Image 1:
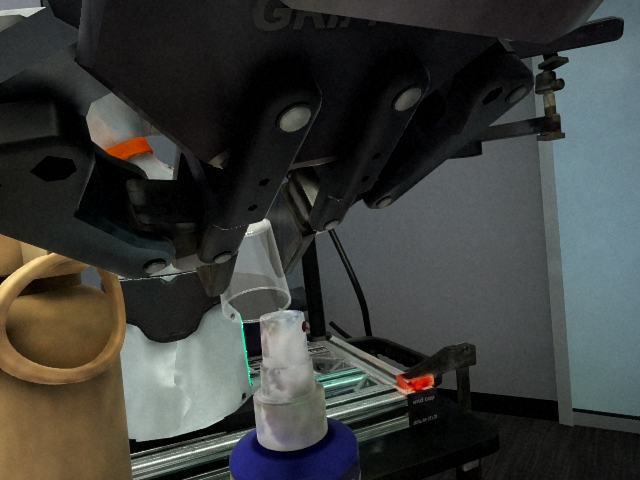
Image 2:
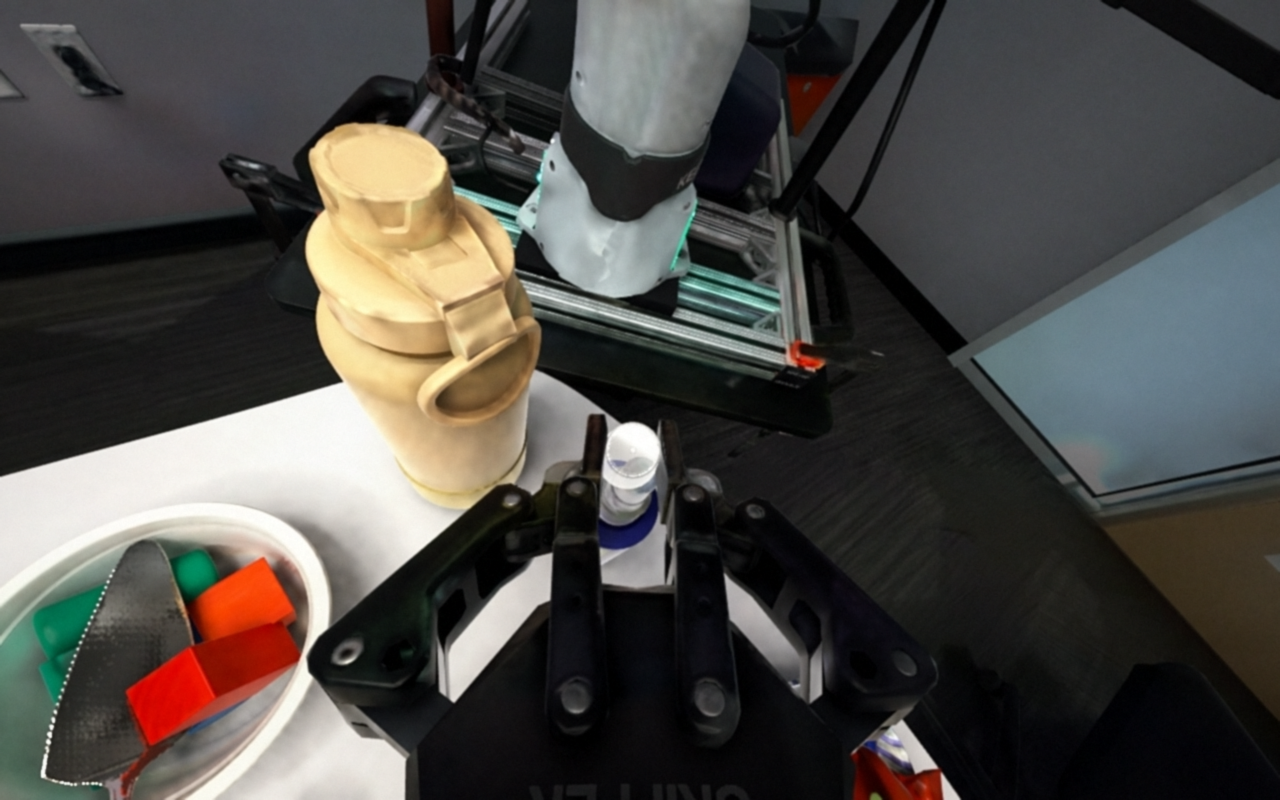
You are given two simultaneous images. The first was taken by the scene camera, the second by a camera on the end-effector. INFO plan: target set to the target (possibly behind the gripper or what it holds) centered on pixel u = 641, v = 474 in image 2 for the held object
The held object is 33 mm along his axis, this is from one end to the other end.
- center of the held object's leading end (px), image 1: (256, 304)
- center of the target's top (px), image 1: (281, 314)
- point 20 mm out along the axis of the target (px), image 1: (277, 263)
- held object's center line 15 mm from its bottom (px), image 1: (250, 269)
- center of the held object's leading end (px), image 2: (627, 457)
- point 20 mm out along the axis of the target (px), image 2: (655, 460)
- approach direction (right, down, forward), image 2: [-0.27, 0.45, 0.85]
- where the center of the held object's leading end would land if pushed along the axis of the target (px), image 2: (625, 460)
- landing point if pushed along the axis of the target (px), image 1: (258, 316)

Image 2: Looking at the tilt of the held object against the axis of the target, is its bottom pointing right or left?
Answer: right

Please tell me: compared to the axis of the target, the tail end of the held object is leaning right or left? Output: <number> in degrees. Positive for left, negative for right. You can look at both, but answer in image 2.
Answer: 10

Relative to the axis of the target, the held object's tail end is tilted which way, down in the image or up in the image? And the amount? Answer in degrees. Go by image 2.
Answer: 15 deg down

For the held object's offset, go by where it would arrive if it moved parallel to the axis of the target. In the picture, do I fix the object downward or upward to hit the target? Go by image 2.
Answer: Fix it downward in the picture.

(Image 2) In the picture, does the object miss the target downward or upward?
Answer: It misses upward in the picture.

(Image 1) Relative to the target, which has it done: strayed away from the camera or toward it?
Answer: away

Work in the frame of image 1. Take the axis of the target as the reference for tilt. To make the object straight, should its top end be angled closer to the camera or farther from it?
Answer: It should be angled farther from the camera.
